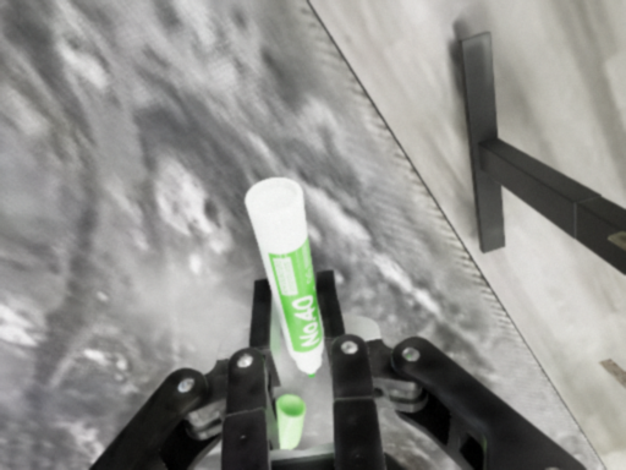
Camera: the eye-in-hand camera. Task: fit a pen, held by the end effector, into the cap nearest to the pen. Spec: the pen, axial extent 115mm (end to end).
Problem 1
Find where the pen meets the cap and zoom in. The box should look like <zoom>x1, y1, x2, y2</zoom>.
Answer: <zoom>220, 290, 370, 440</zoom>
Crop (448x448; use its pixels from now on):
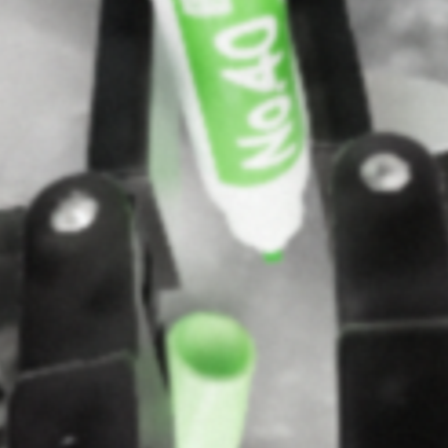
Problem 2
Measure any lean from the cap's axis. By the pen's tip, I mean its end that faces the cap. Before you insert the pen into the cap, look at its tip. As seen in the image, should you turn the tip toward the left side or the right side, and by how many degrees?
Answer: The left side, 14 degrees
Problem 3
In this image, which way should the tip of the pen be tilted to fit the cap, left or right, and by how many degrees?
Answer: Left, 14 degrees
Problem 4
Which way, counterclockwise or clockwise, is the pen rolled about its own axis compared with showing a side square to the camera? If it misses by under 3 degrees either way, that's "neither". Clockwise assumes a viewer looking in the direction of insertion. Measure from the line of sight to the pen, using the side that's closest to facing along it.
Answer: clockwise
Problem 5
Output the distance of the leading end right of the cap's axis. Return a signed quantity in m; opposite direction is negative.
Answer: 0.0054
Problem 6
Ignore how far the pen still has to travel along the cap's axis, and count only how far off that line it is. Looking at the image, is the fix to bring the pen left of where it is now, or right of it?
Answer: The fix is to bring it left.
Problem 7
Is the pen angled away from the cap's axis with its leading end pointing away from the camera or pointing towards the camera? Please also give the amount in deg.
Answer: 23 degrees away
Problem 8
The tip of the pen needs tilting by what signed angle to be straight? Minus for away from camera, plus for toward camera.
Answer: +23°
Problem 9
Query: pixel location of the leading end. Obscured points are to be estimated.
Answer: [273, 254]
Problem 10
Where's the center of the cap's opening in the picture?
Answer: [212, 346]
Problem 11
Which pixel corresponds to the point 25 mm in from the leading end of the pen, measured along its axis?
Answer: [256, 174]
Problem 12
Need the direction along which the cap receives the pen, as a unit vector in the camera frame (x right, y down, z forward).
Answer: [-0.23, 0.88, 0.42]
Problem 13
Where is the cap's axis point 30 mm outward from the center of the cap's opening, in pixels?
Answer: [251, 214]
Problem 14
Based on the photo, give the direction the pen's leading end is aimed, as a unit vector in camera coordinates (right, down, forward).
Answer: [0.10, 0.70, 0.70]
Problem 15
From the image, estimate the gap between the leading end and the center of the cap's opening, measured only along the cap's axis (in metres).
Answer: 0.0232
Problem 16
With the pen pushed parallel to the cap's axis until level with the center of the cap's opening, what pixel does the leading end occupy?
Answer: [242, 354]
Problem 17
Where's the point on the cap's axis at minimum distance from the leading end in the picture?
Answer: [241, 245]
